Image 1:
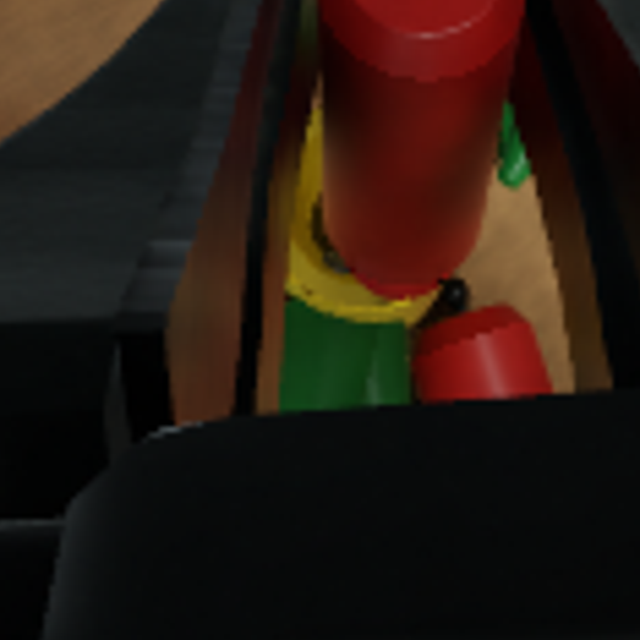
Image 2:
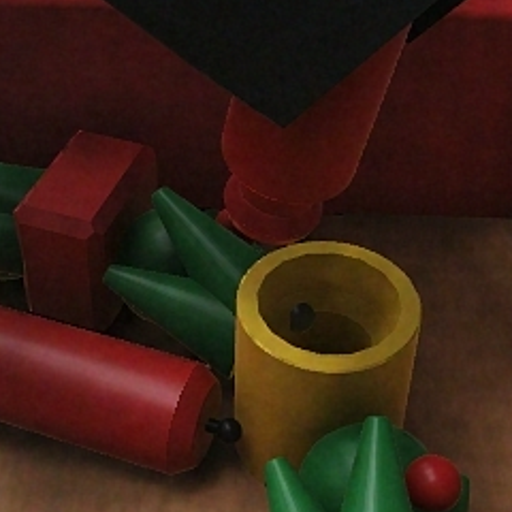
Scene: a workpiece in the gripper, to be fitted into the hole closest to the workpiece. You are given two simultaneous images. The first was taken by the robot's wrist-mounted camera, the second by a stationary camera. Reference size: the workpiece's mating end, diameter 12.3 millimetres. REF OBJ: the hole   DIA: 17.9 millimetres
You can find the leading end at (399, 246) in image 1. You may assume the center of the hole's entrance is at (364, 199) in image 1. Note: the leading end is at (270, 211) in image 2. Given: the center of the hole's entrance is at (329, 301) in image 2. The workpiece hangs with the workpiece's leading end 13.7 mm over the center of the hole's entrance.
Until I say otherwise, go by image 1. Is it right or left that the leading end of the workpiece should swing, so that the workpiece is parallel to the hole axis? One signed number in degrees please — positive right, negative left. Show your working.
Leading end at (399, 246)
30 mm back along its center line: (411, 109)
If it were straight, that would be at (415, 181)
The difference has a component of 2.5 px left
At about 11.53 px/mm, that's 2.5 / 11.53 = 0.2 mm
Its upper end leans asin(0.2 / 30) = 0° that way
So: 0

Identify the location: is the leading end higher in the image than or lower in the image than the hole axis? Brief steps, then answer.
Leading end at (399, 246), hole at (364, 199)
Gap along the axis ≈ 13.7 mm
Pushed straight in, it lands at (393, 268)
Its miss has a component of 69.6 px down in the image
Scale that way ≈ 9.21 px/mm
Offset = 69.6 / 9.21 = 7.6 mm
So: Lower

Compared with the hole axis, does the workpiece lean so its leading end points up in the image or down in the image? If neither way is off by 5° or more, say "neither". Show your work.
Leading end at (399, 246)
30 mm back along its center line: (411, 109)
If it were straight, that would be at (415, 181)
The difference has a component of 73.9 px up in the image
At about 11.74 px/mm, that's 73.9 / 11.74 = 6.3 mm
Its upper end leans asin(6.3 / 30) = 12° that way, so its leading end points down in the image
So: Down

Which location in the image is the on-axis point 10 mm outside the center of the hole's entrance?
(366, 179)

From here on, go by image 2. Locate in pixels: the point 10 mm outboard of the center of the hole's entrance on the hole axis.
(334, 244)

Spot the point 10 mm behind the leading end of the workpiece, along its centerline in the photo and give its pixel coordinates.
(288, 154)

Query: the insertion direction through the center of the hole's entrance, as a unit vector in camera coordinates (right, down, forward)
[0.00, 0.76, 0.65]

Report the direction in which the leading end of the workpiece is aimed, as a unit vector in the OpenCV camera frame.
[-0.17, 0.67, 0.73]

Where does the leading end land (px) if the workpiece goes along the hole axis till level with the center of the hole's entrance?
(266, 291)

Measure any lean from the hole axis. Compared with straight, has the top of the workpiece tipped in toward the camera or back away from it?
It has tipped 6 degrees in toward the camera.

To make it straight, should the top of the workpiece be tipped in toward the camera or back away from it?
It should be tipped 6 degrees back away from the camera.
